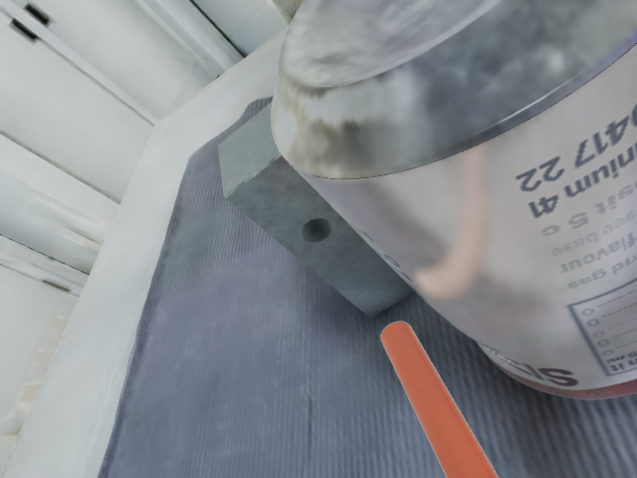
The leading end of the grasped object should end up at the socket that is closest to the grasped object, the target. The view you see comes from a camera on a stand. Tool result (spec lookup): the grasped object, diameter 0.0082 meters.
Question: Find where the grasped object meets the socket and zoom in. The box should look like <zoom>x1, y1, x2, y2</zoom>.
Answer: <zoom>230, 140, 550, 460</zoom>
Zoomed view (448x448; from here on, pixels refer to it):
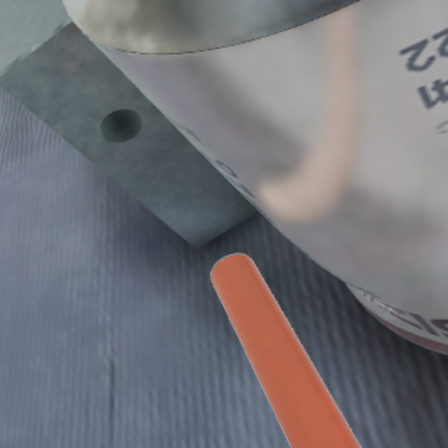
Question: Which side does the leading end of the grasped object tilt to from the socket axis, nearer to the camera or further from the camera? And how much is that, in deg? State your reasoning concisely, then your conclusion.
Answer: If it were straight, the grasped object would be seen about 60° from end-on
It's seen about 51° from end-on
Its tail end leans 60 - 51 = 9° nearer to the camera, so its leading end points further from the camera
Answer: further, 9°
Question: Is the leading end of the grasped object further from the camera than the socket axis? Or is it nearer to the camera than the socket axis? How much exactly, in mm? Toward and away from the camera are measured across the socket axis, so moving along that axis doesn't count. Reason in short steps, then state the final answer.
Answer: Leading end at (231, 270), socket at (121, 126)
Gap along the axis ≈ 47.8 mm
Pushed straight in, it lands at (157, 104)
Its miss has a component of 7.2 px nearer to the camera
Scale that way ≈ 3.11 px/mm
Offset = 7.2 / 3.11 = 2.3 mm
Answer: nearer, 2.3 mm
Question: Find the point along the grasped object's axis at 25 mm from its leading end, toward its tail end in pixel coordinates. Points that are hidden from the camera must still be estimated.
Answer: (298, 396)
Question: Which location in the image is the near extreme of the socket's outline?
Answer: (114, 111)
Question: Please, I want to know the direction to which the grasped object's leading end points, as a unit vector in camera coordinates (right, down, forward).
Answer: [-0.22, -0.53, 0.82]
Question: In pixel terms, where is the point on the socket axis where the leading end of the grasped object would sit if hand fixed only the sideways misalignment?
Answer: (182, 296)
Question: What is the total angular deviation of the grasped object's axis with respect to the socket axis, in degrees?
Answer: 10°
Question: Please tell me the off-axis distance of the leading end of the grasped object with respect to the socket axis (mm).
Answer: 10.2 mm
